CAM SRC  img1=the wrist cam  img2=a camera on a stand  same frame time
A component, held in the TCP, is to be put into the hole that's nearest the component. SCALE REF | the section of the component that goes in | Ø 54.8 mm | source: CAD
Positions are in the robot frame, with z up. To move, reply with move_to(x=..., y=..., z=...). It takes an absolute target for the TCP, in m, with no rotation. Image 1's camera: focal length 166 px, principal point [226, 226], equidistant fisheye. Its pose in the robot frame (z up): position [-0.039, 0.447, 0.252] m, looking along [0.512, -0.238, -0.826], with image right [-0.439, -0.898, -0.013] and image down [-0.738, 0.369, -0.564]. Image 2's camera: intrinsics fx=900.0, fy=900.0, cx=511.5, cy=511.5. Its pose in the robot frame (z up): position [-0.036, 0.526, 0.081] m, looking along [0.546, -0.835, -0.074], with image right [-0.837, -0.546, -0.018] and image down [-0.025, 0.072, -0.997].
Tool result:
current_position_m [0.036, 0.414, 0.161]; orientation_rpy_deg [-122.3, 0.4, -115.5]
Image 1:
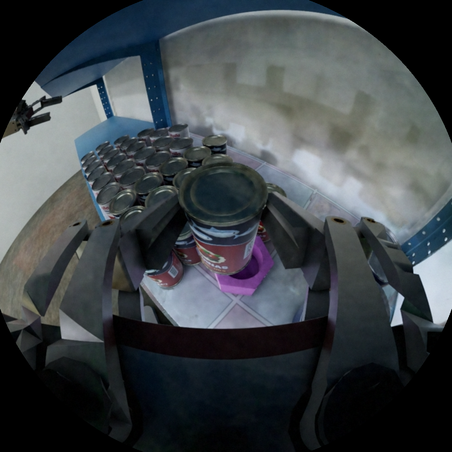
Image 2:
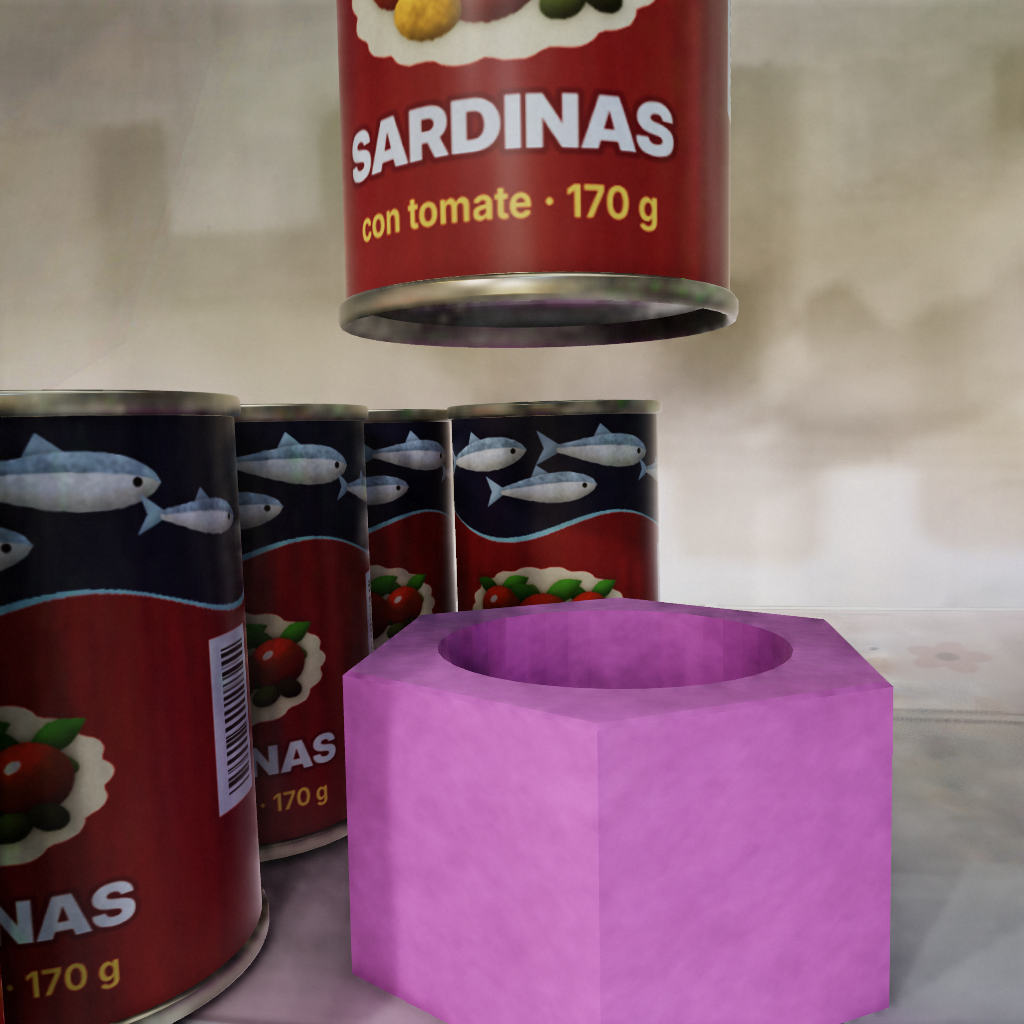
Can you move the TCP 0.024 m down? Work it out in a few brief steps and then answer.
Now at [0.036, 0.414, 0.161]
Move by [0.000, 0.000, -0.024]
x: 0.036 + 0.000 = 0.036
y: 0.414 + 0.000 = 0.414
z: 0.161 - 0.024 = 0.137
Answer: move_to(x=0.036, y=0.414, z=0.137)
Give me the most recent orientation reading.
[-122.3, 0.4, -115.5]
